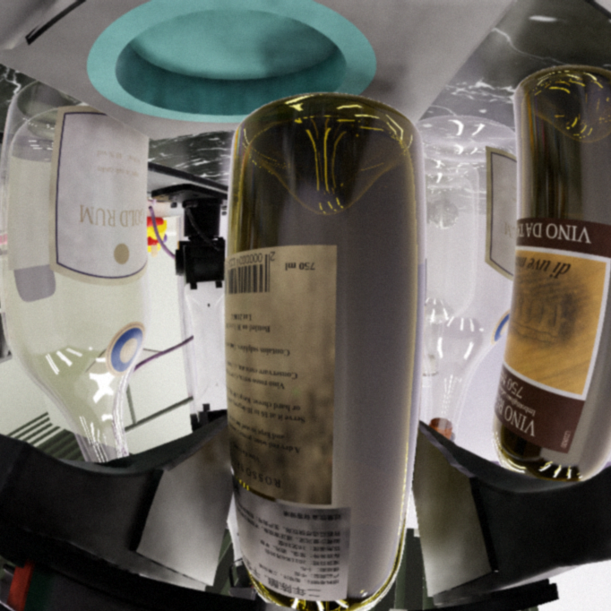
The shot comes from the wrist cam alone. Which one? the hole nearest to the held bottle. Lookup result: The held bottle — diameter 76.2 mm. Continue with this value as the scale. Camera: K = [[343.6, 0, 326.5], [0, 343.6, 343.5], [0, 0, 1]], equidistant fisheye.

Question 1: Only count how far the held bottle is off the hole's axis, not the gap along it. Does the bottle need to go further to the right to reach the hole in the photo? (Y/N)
N
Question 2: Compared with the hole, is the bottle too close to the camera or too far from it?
Too far
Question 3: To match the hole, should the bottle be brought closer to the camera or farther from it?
Closer
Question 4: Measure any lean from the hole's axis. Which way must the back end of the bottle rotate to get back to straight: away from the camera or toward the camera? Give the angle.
Away from the camera, 10°
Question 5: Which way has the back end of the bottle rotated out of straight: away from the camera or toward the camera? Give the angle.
Toward the camera, 10°
